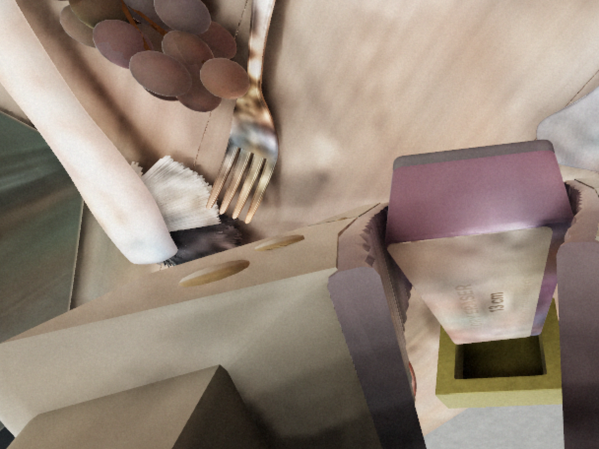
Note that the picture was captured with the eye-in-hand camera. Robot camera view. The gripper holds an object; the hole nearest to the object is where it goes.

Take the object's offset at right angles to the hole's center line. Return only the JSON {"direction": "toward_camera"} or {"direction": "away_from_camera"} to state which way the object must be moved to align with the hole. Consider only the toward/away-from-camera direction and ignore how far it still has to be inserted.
{"direction": "toward_camera"}
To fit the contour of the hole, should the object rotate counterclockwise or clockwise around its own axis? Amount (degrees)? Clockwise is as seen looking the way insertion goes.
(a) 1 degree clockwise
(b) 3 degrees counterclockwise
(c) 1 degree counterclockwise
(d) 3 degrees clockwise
d
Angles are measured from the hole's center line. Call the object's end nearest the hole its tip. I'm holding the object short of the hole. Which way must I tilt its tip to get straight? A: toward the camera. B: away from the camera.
A
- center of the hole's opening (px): (498, 345)
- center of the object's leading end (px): (494, 313)
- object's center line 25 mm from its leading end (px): (492, 300)
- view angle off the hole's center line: 20 degrees
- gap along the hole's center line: 14.4 mm
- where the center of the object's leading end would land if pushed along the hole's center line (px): (496, 322)
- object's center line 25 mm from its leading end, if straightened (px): (491, 294)
